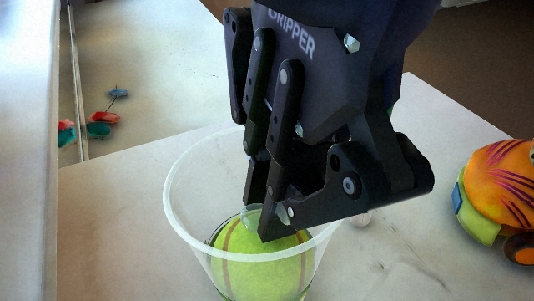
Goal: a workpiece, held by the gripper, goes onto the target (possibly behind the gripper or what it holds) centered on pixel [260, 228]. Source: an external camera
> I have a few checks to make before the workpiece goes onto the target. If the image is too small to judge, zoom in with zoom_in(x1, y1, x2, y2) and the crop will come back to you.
zoom_in(190, 170, 290, 270)
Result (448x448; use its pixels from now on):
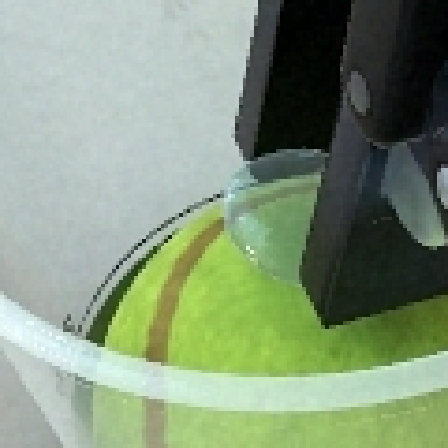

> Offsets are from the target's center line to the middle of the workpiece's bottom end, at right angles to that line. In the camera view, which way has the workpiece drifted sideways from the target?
To the left

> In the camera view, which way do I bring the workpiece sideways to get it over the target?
To the right

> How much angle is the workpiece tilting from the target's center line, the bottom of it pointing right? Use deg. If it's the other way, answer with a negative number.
-17

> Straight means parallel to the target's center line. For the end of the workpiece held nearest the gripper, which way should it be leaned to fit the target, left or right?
left
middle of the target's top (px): (314,263)
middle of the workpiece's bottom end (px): (299,230)
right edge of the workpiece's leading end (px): (375,238)
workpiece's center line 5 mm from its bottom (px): (308,204)
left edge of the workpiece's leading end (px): (221,222)
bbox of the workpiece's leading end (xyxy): [221, 170, 375, 294]
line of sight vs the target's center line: 39°
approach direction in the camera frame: [0.03, 0.77, 0.64]
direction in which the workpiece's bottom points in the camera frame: [-0.25, 0.75, 0.61]
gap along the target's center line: 6.2 mm
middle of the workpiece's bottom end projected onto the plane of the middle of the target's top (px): (301,261)
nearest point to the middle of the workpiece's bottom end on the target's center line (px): (311,231)
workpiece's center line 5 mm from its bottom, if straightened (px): (297,204)
